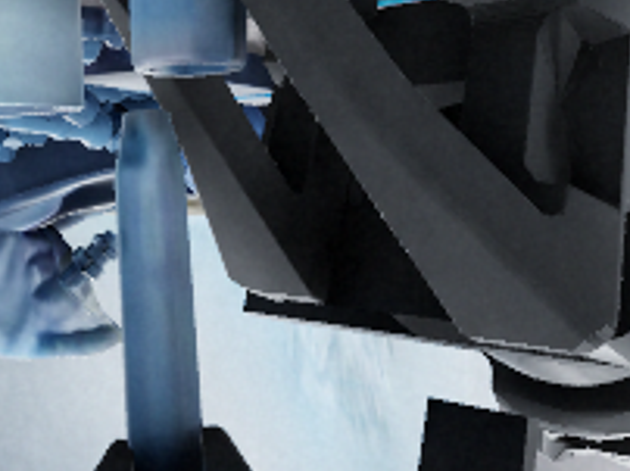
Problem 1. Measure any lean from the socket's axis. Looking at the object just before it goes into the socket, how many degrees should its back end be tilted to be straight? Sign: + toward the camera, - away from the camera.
-6°
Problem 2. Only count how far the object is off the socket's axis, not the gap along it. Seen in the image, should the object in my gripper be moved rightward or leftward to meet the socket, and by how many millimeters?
Rightward, 6.3 mm
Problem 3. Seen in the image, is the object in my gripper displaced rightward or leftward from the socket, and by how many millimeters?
Leftward, 6.3 mm
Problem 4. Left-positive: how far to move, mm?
-6.3 mm
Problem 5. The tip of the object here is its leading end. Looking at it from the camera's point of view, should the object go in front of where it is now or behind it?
front
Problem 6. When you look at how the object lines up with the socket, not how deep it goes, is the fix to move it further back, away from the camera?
No
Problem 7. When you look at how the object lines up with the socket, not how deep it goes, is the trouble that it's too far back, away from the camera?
Yes
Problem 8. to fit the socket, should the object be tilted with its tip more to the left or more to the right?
right
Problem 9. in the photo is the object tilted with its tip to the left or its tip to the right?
left
